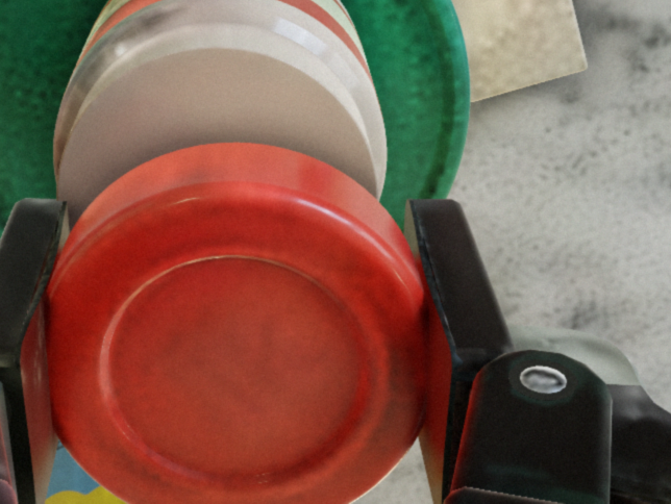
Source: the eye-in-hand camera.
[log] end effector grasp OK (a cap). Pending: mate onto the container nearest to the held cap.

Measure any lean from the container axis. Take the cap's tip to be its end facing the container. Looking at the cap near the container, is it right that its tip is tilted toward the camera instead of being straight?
Yes

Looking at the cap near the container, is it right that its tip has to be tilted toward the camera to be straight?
No

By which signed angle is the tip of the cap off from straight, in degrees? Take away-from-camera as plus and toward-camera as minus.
-2.5°

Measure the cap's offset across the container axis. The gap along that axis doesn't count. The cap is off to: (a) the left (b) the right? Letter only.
b

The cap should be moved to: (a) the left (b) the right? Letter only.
a

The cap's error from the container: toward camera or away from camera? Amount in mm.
Away from camera, 10 mm.
